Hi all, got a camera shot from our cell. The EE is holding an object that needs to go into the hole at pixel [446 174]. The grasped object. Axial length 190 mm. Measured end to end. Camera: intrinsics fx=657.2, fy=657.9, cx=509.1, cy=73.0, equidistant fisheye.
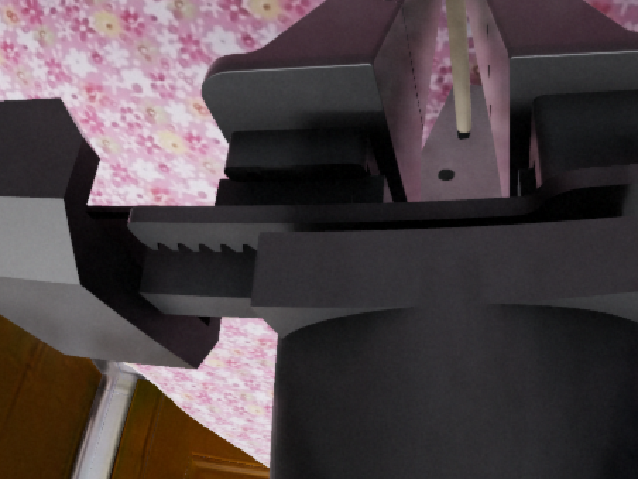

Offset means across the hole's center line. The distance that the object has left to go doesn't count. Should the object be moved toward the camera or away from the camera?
away from the camera
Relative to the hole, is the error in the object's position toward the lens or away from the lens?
Toward the lens
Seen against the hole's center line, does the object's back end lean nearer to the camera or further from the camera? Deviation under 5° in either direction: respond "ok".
ok
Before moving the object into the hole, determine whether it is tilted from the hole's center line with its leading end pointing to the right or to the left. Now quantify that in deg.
0°
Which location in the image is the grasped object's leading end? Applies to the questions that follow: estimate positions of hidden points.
[464, 128]
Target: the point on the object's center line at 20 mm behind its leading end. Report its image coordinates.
[460, 74]
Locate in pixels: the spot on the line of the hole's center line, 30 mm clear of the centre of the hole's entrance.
[437, 99]
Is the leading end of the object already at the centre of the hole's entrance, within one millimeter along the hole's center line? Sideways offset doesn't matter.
No
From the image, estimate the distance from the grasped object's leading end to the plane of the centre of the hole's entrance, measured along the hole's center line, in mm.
19.8
